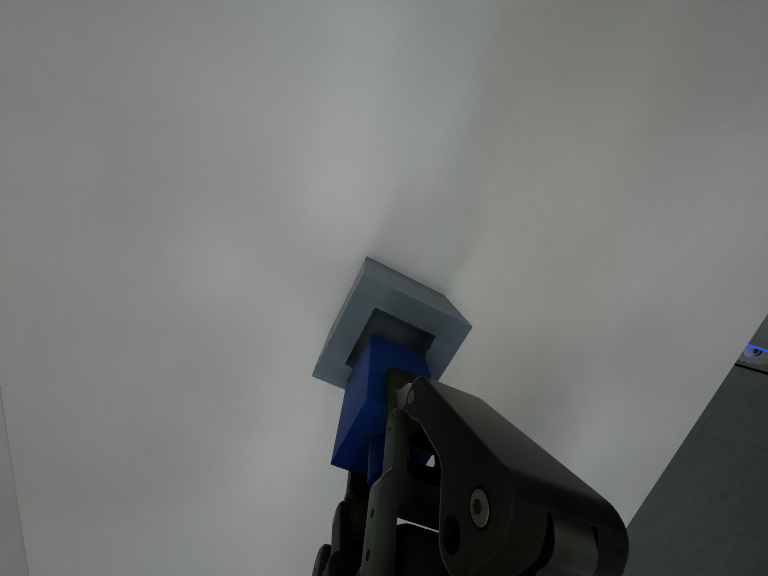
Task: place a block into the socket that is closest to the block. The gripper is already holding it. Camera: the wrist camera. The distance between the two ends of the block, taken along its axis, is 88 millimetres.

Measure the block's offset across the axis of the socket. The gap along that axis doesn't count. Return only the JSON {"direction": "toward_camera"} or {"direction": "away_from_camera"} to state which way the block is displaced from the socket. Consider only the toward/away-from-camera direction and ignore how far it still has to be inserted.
{"direction": "away_from_camera"}
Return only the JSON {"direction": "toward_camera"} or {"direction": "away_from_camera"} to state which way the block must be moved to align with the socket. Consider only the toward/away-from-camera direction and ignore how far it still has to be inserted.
{"direction": "toward_camera"}
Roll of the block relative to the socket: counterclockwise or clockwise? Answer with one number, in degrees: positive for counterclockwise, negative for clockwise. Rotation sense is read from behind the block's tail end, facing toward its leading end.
1
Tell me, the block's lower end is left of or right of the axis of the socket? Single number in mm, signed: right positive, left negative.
-4.7
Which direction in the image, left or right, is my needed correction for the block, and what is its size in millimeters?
Right, 4.7 mm
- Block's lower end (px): (385, 368)
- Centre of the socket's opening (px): (390, 350)
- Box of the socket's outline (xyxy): [344, 307, 436, 390]
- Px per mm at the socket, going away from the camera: 1.2
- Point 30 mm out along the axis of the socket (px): (392, 374)
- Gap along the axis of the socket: 0.7 mm
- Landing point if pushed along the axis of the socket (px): (385, 368)
